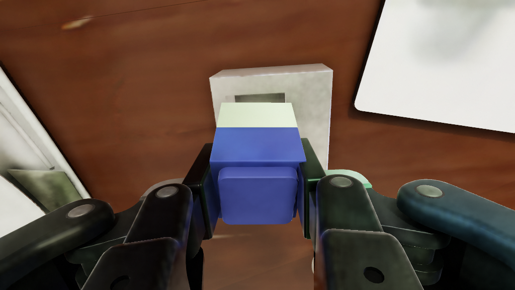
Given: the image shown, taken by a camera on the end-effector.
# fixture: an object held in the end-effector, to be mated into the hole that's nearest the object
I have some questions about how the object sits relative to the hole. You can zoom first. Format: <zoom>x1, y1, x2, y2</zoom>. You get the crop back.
<zoom>150, 40, 340, 230</zoom>
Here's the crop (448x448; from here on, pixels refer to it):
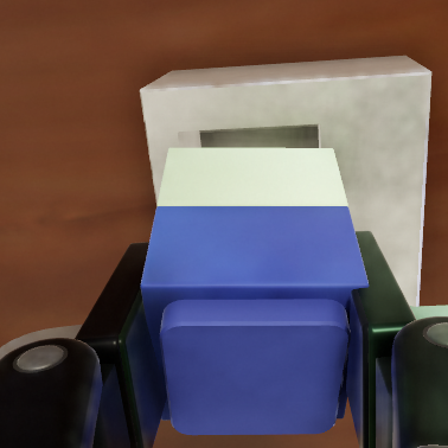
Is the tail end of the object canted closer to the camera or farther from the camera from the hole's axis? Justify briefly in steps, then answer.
Leading end at [250, 214]
30 mm back along its center line: [252, 318]
If it were straight, that would be at [234, 281]
The difference has a component of 34.8 px farther from the camera
At about 5.28 px/mm, that's 34.8 / 5.28 = 6.6 mm
Its tail end leans asin(6.6 / 30) = 13° that way, so its leading end points closer to the camera
=> Farther
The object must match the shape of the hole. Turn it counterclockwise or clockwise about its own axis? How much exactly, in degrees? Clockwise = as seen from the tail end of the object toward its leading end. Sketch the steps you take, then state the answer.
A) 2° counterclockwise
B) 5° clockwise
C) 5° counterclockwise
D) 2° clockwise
Across its leading end, its midline runs from [174, 214] to [326, 214]
Matched to the hole, that would run from [175, 220] to [326, 208]
So it's rolled about 5° clockwise
=> C
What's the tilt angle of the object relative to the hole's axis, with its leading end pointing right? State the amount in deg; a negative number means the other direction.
-9
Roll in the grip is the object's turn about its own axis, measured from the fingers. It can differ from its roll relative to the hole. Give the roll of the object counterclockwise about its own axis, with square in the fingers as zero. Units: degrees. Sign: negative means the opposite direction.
-4
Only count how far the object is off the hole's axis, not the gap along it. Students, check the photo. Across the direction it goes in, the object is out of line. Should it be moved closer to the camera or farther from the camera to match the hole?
Farther
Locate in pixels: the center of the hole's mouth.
[253, 196]
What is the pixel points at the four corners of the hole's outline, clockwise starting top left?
[177, 131], [320, 123], [323, 255], [193, 259]
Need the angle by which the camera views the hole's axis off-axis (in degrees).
20°
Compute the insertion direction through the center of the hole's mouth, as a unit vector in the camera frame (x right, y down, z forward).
[0.08, -0.41, 0.91]
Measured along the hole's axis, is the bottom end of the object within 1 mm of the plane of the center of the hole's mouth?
No
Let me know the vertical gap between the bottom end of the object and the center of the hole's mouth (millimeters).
16.9 mm
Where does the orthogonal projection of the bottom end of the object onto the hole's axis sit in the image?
[246, 222]
